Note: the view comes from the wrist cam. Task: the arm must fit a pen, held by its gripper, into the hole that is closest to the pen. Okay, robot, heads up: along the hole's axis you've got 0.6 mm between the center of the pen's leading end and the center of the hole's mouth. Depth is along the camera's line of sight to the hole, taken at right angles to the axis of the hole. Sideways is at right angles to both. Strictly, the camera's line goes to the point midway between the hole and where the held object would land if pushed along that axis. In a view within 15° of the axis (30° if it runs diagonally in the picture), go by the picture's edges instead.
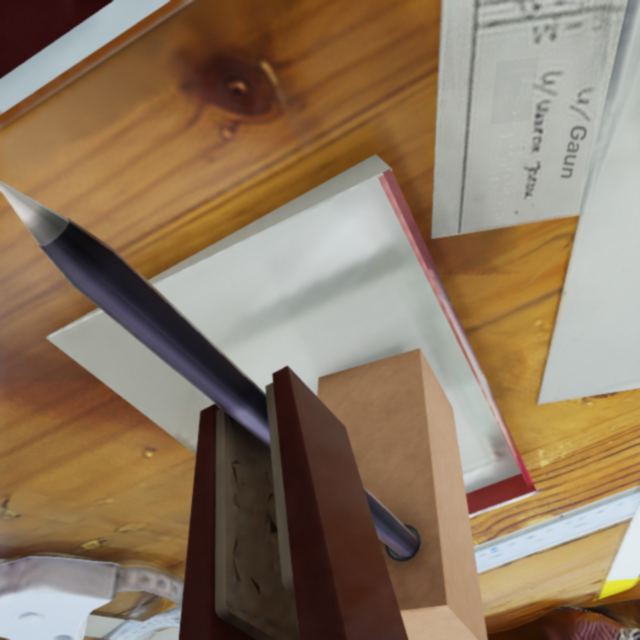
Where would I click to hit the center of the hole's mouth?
(402, 542)
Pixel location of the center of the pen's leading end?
(407, 546)
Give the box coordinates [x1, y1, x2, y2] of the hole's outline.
[387, 527, 417, 558]
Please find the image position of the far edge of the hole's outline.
(393, 531)
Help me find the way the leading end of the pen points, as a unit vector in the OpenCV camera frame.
[0.50, 0.61, 0.62]
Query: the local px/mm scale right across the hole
3.6
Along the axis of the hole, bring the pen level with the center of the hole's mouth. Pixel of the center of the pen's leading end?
(408, 547)
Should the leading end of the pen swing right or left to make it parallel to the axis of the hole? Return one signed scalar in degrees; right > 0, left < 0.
-4
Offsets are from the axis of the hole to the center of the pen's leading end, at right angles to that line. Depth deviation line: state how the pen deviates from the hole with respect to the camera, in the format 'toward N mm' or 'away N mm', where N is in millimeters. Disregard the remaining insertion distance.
toward 2 mm
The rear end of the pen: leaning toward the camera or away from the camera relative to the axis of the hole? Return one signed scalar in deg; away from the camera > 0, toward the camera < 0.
0
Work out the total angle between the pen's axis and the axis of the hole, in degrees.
4
